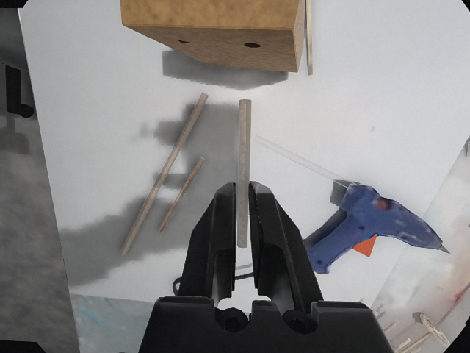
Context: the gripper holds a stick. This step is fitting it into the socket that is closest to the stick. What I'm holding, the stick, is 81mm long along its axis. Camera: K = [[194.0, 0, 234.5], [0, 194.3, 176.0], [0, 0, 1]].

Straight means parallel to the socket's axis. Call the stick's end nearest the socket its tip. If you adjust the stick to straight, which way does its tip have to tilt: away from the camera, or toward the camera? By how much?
Toward the camera, 11.0 degrees
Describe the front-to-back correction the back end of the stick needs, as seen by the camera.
Leaning away from the camera
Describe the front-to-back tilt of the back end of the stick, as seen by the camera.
Leaning toward the camera
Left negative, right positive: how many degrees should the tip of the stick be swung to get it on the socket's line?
6.2°
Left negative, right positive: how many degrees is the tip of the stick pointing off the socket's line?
-6.2°
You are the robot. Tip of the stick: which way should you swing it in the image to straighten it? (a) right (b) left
a
